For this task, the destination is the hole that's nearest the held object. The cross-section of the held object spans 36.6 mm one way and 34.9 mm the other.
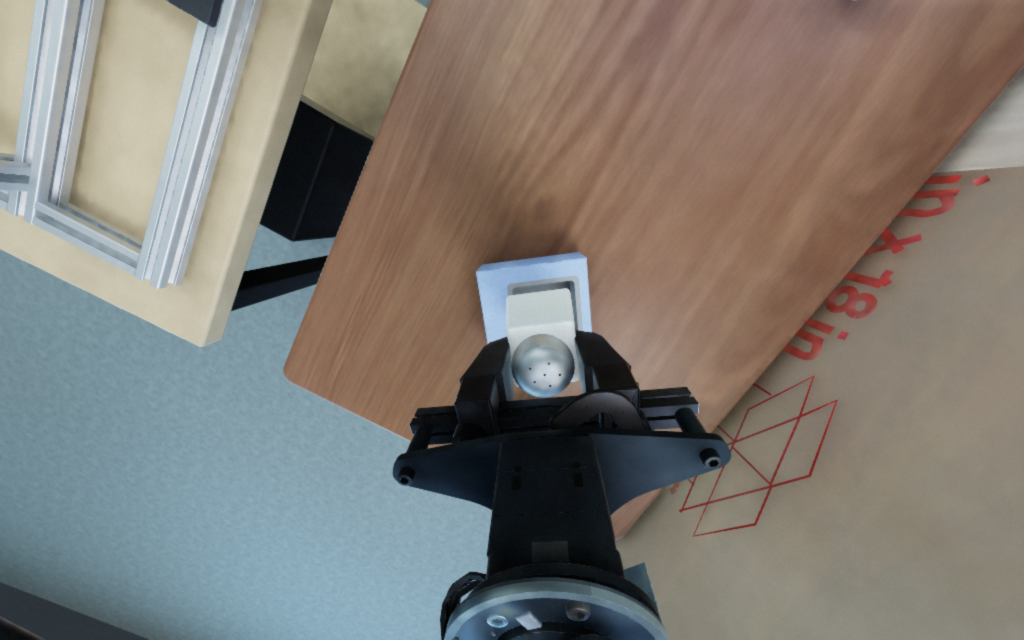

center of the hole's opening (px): (545, 312)
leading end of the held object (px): (540, 320)
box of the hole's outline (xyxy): [511, 280, 578, 343]
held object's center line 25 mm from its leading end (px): (542, 334)
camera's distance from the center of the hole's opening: 23.0 cm
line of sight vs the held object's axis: 16°
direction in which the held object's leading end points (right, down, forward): [0.06, -0.28, 0.96]
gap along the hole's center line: 30.0 mm
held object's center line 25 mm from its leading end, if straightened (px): (543, 334)
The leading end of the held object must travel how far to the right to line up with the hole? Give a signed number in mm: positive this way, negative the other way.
+3.9
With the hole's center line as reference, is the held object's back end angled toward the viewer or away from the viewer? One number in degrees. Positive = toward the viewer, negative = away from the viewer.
+1
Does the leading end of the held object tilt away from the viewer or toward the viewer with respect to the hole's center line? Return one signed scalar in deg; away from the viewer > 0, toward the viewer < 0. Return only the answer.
+1
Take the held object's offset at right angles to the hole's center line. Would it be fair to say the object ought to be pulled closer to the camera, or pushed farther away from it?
pushed
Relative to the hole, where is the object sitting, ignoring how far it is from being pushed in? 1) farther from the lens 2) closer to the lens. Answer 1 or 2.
2
